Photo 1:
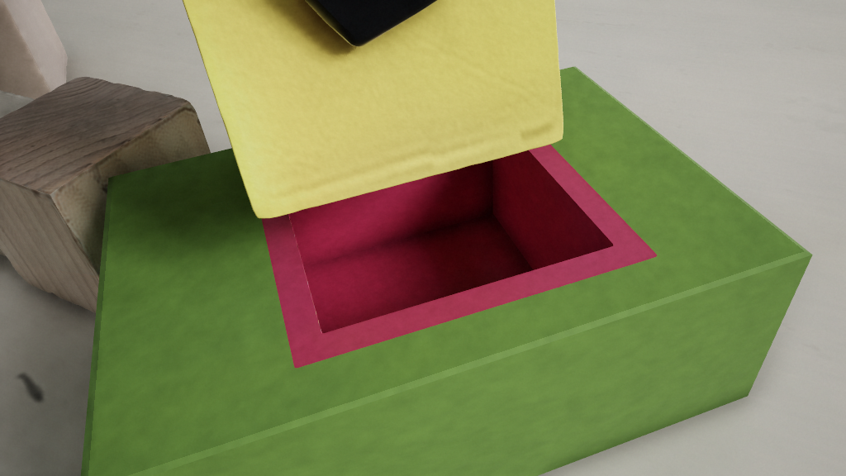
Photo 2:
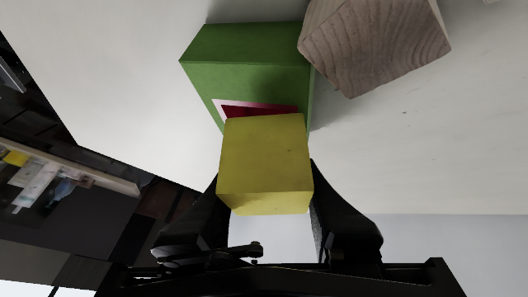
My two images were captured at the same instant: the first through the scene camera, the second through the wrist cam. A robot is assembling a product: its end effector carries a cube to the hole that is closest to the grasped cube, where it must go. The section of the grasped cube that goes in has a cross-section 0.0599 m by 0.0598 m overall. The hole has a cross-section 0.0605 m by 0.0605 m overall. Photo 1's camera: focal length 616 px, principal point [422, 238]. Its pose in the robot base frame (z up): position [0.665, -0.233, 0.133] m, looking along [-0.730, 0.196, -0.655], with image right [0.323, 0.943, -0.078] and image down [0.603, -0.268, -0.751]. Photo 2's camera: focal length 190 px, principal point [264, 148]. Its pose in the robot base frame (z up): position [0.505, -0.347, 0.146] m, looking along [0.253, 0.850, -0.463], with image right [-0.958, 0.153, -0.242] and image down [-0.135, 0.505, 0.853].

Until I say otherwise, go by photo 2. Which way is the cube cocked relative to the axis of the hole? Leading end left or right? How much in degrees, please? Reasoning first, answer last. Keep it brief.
Leading end at [267, 137]
50 mm back along its center line: [267, 192]
If it were straight, that would be at [251, 191]
The difference has a component of 15.2 px right
At about 1.31 px/mm, that's 15.2 / 1.31 = 11.6 mm
Its back end leans asin(11.6 / 50) = 13° that way, so its leading end points left
Answer: left, 13°

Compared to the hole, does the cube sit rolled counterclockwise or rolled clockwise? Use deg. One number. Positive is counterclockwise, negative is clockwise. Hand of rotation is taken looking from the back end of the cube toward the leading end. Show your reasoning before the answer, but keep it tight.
Across its leading end, its midline runs from [234, 139] to [301, 135]
Matched to the hole, that would run from [234, 140] to [301, 134]
So it's rolled about 2° clockwise
Answer: -2

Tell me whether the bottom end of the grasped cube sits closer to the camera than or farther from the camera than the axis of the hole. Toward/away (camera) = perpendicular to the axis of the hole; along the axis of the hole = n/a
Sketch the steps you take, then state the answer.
Photo 2: leading end at [267, 137], hole at [259, 129]
Photo 1: leading end at [385, 138], hole at [424, 200]
Let g be the gap along the axis, d the offset away from photo 2's camera, and s the offset to the right in photo 2
s ≈ 9.0 mm
In photo 2 it looks 5.3 mm out along the axis: 0.84 g + 0.54 d - 0.02 s = 5.3
In photo 1 it looks -7.5 mm across the axis (right is positive): 1.0 d + 0.05 s = -7.5
Solving: g = 11.6 mm, d = -8.0 mm
Answer: closer

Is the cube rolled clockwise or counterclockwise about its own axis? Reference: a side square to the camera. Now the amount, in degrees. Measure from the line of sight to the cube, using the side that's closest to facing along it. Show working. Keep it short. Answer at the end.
Across its leading end, its midline runs from [234, 139] to [301, 135]
Square to the camera, that would run from [233, 138] to [300, 137]
So it's rolled about 5° counterclockwise
Answer: counterclockwise, 5°

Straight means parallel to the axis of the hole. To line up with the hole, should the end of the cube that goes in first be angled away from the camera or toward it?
toward
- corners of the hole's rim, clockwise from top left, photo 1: [273, 164], [492, 110], [614, 245], [322, 335]
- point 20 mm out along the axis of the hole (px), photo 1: [417, 123]
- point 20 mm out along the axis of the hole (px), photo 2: [253, 146]
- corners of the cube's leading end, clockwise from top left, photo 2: [224, 118], [303, 112], [299, 152], [241, 156]
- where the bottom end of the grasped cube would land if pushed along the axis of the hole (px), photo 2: [270, 127]
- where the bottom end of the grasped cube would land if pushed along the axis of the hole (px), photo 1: [390, 179]
